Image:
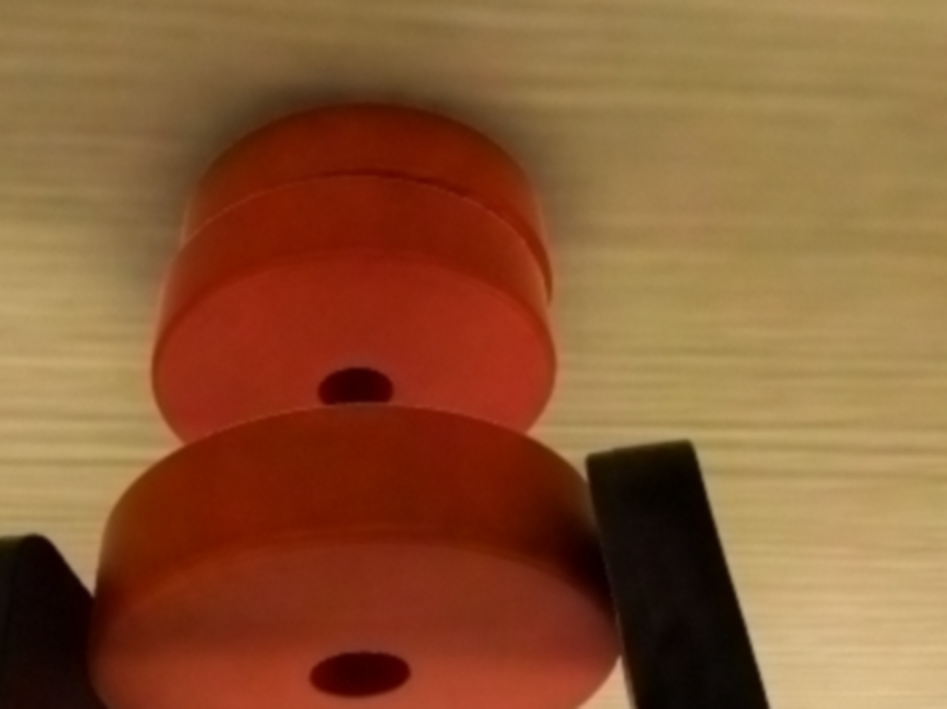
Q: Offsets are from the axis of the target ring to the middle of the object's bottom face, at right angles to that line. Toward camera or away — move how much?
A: 9.3 mm away from the camera.
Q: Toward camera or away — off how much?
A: 9.3 mm toward the camera.
